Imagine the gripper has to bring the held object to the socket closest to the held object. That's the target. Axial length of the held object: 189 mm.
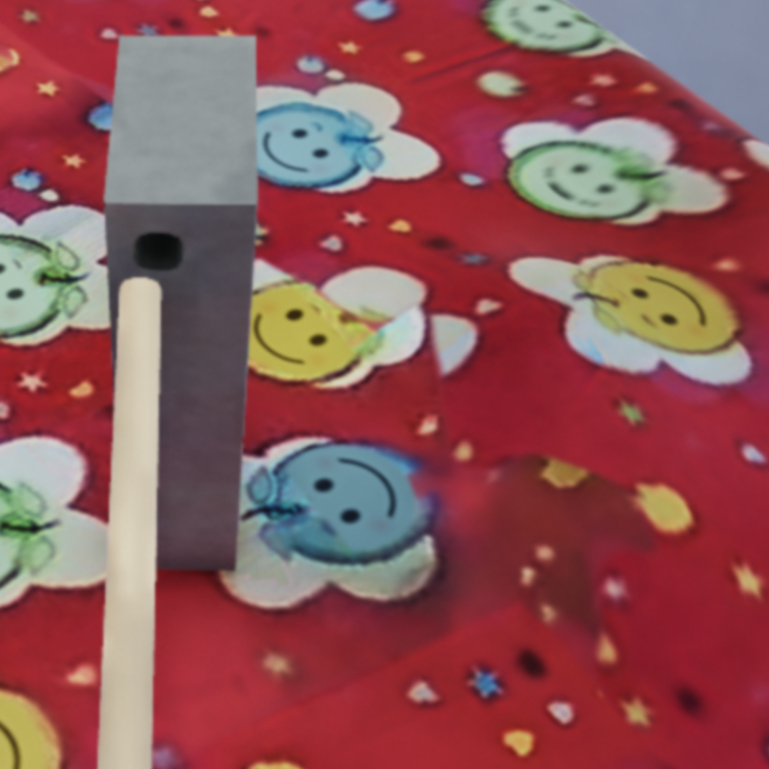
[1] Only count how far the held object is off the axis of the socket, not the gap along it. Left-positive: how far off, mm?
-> 1.8 mm
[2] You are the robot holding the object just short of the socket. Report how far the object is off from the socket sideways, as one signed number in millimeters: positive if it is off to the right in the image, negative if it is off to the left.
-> -1.8 mm
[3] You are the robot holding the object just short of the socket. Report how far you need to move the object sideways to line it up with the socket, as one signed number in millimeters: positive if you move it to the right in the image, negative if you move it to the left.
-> +1.8 mm
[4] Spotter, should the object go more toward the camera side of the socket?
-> No
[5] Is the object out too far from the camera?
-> No
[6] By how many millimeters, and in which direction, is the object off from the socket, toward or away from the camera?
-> 2.9 mm toward the camera
